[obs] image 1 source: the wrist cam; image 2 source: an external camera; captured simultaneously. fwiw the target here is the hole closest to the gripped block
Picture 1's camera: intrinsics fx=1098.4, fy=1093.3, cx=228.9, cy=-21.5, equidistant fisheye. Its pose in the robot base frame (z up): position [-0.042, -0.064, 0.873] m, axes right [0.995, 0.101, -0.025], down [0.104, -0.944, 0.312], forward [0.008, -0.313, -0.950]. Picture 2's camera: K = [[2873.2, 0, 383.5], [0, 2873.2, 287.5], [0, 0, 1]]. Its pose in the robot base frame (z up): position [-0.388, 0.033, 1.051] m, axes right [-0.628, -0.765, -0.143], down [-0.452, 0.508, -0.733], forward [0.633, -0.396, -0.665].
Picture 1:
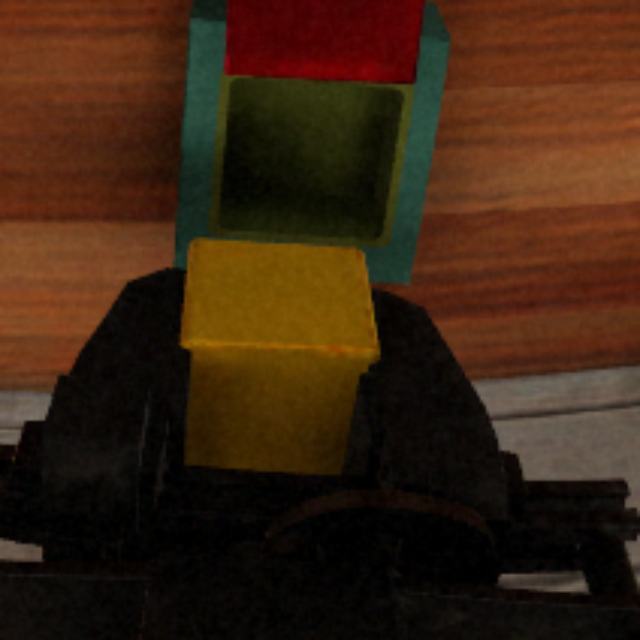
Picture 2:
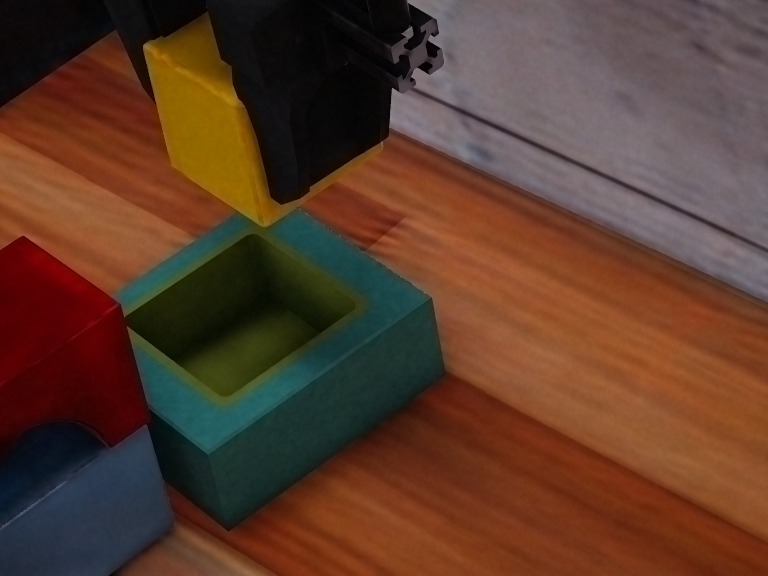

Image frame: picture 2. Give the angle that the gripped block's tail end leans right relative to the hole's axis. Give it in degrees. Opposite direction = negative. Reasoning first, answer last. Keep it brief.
Leading end at (277, 159)
10 mm back along its center line: (268, 117)
If it were straight, that would be at (268, 117)
The difference has a component of 0.3 px right
At about 5.46 px/mm, that's 0.3 / 5.46 = 0.1 mm
Its tail end leans asin(0.1 / 10) = 1° that way, so its leading end points left
Answer: 1
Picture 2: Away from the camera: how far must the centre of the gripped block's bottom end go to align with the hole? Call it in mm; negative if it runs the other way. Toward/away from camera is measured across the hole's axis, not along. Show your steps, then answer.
Picture 2: leading end at (277, 159), hole at (239, 312)
Picture 1: leading end at (270, 311), hole at (309, 161)
Let g be the gap along the axis, d the offset away from picture 2's camera, and s the offset to the right in picture 2
s ≈ 13.6 mm
In picture 2 it looks 26.0 mm out along the axis: 0.75 g + 0.66 d - 0.01 s = 26.0
In picture 1 it looks -8.8 mm across the axis (right is positive): 0.75 d - 0.66 s = -8.8
Solving: g = 34.6 mm, d = 0.2 mm
Answer: -0.2
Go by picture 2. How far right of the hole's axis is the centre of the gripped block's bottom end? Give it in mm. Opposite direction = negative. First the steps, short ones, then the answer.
Leading end at (277, 159), hole at (239, 312)
Gap along the axis ≈ 34.8 mm
Pushed straight in, it lands at (307, 296)
Its miss has a component of 70.3 px right
Scale that way ≈ 5.17 px/mm
Offset = 70.3 / 5.17 = 13.6 mm
Answer: 13.6
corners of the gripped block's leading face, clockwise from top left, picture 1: (190, 234), (365, 245), (344, 380), (182, 371)
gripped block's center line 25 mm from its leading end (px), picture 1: (272, 405)
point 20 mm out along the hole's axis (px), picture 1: (313, 213)
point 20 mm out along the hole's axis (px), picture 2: (220, 235)
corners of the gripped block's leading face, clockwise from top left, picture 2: (168, 167), (288, 90), (388, 151), (266, 232)
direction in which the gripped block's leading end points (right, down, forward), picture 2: [0.14, 0.74, 0.66]
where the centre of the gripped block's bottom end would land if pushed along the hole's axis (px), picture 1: (269, 211)
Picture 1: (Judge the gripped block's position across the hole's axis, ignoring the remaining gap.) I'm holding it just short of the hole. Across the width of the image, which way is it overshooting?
To the left.
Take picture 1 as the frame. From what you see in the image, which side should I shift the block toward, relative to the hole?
The right
